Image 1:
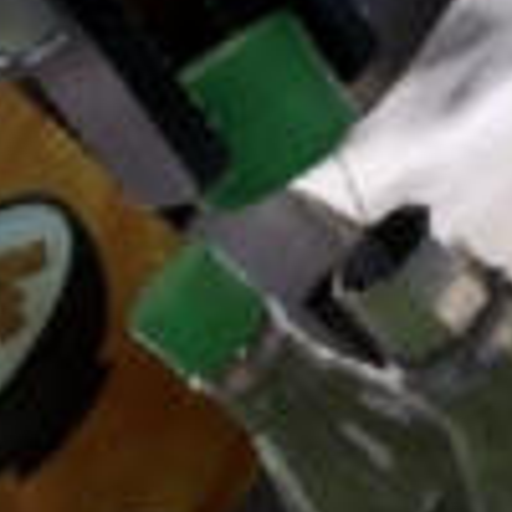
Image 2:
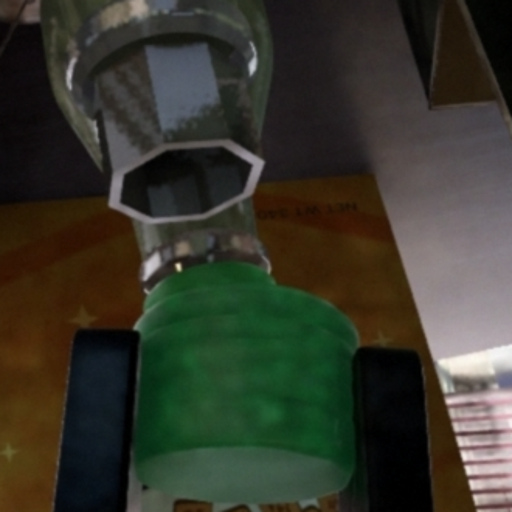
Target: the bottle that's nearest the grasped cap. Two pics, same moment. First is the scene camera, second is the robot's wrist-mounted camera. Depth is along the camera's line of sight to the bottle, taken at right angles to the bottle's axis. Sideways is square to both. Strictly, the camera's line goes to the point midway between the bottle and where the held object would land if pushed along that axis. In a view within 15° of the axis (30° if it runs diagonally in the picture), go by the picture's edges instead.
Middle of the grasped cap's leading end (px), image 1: (284, 165)
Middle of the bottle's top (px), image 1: (381, 249)
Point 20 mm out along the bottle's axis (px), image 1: (293, 159)
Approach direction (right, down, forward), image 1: [0.74, 0.61, 0.28]
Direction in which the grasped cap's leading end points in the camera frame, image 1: [0.59, 0.76, 0.27]
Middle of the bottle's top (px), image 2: (186, 184)
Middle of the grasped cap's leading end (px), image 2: (245, 325)
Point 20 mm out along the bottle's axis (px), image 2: (215, 328)
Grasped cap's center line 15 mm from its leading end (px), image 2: (243, 450)
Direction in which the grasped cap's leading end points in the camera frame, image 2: [0.03, -0.90, 0.43]
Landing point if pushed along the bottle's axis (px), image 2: (211, 168)
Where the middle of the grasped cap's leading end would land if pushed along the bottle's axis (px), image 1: (382, 265)

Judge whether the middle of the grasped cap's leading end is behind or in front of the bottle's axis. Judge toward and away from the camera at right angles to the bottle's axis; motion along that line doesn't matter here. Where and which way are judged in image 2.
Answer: In front

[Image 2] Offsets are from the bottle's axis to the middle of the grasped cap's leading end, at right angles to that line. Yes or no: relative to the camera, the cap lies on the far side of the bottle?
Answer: No

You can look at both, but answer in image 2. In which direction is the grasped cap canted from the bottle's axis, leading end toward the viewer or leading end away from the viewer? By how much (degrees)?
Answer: Away, 3°

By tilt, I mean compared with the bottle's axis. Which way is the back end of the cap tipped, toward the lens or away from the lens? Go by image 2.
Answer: Toward the lens

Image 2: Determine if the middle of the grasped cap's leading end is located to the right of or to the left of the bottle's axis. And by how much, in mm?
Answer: Right, 3.5 mm

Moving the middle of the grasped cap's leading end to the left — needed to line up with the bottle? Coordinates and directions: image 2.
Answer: Yes

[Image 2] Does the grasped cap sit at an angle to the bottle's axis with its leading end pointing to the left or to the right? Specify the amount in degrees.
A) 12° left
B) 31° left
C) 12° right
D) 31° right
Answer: C

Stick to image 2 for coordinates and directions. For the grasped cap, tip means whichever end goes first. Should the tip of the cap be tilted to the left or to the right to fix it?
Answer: The tip should be tilted to the left.
